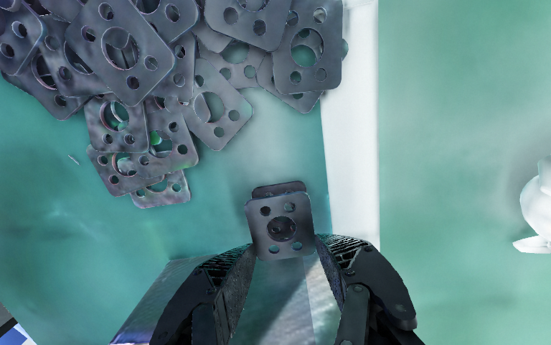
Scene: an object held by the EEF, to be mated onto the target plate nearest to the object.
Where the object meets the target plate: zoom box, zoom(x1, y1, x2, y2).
zoom(230, 130, 370, 270)
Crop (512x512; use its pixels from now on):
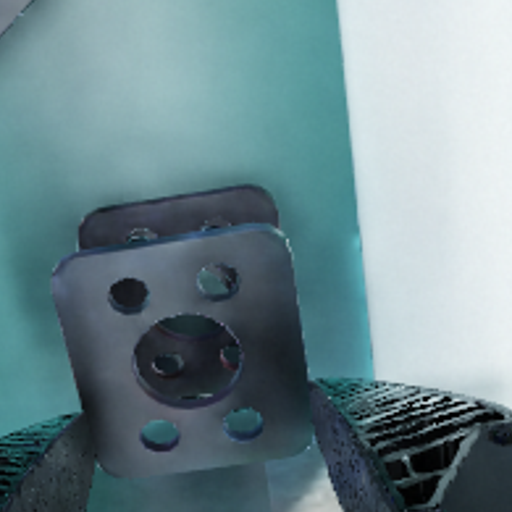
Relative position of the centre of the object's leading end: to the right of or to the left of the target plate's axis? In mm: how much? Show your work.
Leading end at (187, 355), target plate at (191, 302)
Gap along the axis ≈ 27.9 mm
Pushed straight on, it lands at (187, 292)
Its miss has a component of 4.2 px to the left
Scale that way ≈ 3.82 px/mm
Offset = 4.2 / 3.82 = 1.1 mm
So: Left, 1.1 mm
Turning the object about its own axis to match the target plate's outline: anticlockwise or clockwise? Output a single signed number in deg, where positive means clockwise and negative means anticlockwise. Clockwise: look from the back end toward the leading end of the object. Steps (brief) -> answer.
Across its leading end, its midline runs from (75, 371) to (302, 338)
Matched to the target plate, that would run from (75, 371) to (302, 338)
So it's rolled about 0°
So: 0
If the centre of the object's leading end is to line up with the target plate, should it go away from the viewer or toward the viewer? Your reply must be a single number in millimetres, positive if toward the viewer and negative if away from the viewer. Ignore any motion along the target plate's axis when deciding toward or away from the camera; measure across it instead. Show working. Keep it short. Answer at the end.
Leading end at (187, 355), target plate at (191, 302)
Gap along the axis ≈ 27.9 mm
Pushed straight on, it lands at (187, 292)
Its miss has a component of 10.4 px toward the viewer
Scale that way ≈ 3.37 px/mm
Offset = 10.4 / 3.37 = 3.1 mm
So: -3.1
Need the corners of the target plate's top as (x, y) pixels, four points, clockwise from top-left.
(69, 215), (275, 182), (303, 383), (116, 408)
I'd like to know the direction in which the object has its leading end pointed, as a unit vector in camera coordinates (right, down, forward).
[0.02, -0.31, 0.95]
